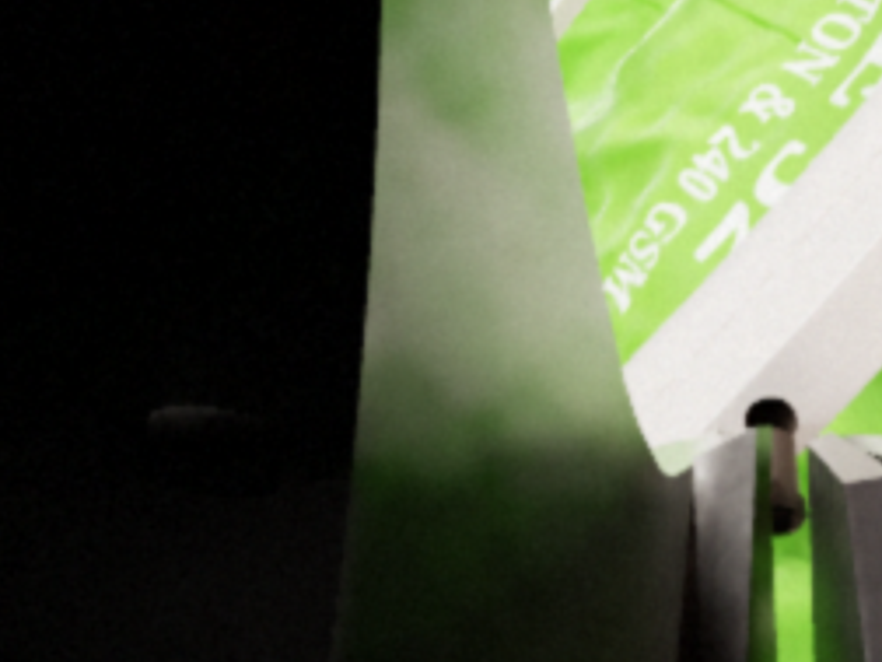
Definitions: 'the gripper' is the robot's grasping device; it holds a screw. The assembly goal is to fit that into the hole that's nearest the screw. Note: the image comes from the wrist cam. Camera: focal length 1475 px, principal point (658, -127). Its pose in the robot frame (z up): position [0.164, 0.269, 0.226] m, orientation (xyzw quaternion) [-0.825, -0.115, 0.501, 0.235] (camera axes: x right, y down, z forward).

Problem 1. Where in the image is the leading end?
(770, 444)
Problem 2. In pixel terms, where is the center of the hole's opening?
(771, 421)
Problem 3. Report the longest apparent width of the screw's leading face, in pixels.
51 px
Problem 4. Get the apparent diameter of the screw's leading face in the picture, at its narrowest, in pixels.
32 px
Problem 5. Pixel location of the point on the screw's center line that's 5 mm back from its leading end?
(774, 498)
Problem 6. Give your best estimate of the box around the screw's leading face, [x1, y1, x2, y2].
[744, 428, 795, 459]
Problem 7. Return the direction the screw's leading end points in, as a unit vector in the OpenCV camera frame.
[-0.01, -0.54, 0.84]
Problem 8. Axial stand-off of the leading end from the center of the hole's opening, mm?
2.0 mm
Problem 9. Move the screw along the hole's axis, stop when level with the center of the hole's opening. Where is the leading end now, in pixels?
(769, 430)
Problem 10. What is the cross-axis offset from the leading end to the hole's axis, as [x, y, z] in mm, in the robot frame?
[0.3, 0.7, 0.3]
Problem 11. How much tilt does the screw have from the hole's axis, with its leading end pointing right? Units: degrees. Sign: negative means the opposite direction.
-1.3
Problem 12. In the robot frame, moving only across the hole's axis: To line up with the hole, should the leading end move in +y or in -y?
+y
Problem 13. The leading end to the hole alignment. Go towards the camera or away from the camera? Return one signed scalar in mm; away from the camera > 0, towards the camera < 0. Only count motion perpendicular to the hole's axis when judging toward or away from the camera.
-0.8
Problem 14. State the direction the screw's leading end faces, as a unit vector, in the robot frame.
[-0.72, 0.69, -0.05]
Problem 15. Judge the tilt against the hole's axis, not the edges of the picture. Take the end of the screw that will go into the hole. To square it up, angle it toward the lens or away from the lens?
Away from the lens
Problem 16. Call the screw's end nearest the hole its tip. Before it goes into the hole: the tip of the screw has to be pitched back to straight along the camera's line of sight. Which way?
Away from the lens
